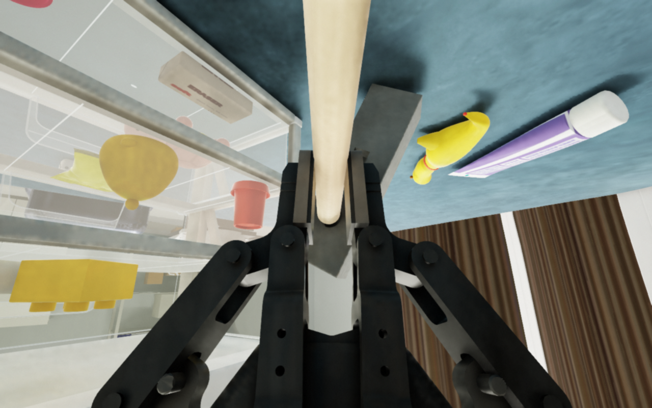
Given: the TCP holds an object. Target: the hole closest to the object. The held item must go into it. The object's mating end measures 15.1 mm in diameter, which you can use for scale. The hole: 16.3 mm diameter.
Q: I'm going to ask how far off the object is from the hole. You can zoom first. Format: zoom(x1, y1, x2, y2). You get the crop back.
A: zoom(270, 150, 370, 250)
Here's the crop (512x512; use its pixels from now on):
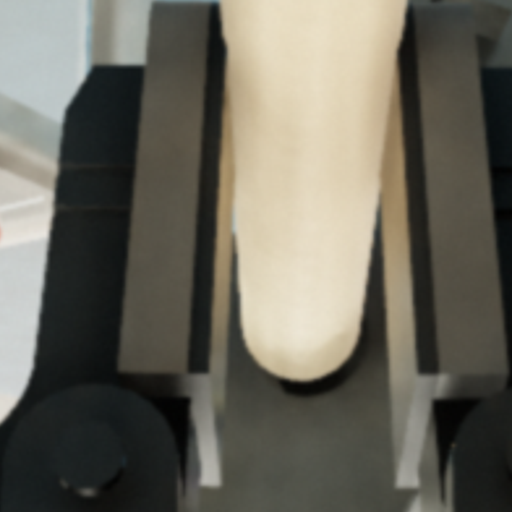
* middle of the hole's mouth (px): (308, 336)
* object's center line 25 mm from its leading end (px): (303, 251)

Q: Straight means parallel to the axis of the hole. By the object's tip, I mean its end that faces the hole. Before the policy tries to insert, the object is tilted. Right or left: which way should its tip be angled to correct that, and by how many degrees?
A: Right, 16 degrees

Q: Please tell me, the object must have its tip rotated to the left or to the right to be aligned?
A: To the right.
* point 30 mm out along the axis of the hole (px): (240, 273)
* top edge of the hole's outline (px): (307, 277)
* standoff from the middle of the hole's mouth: 4 mm

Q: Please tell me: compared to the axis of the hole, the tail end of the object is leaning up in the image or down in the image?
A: up

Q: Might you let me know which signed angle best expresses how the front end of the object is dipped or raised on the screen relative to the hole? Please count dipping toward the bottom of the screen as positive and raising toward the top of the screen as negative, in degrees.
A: +7°
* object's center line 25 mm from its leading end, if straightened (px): (243, 277)
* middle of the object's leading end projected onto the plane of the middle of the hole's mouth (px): (308, 337)
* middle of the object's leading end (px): (300, 330)
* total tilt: 17°
